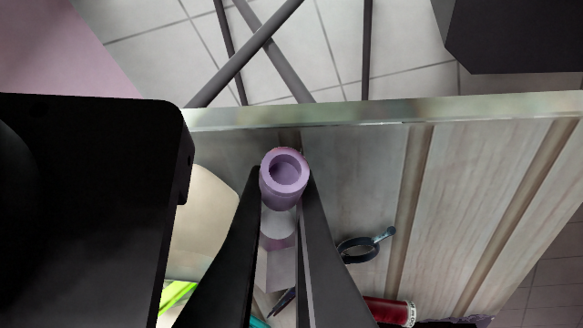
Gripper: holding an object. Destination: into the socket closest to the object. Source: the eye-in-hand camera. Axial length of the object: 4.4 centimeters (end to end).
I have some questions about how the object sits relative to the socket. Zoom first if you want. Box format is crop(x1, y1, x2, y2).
crop(160, 40, 420, 300)
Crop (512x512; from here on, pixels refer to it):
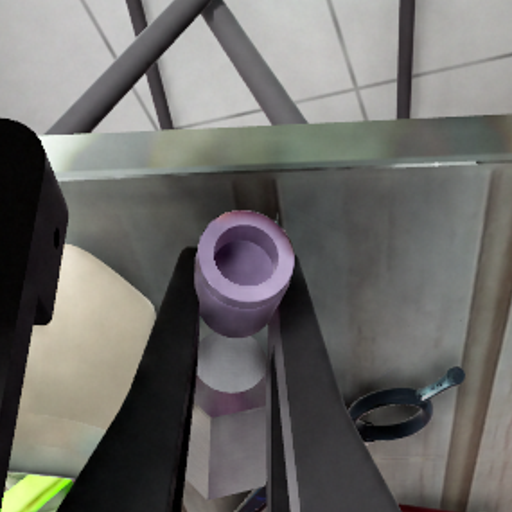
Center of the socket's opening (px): (230, 359)
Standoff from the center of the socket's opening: 17.4 mm
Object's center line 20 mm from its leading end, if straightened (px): (239, 235)
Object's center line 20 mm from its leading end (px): (239, 285)
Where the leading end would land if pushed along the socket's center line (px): (231, 353)
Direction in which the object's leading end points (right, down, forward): [-0.06, 0.22, 0.97]

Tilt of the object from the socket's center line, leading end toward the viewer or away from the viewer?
Away

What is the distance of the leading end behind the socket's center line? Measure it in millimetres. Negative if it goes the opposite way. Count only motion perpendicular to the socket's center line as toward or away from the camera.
1.5
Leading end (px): (234, 304)
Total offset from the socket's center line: 1.5 mm
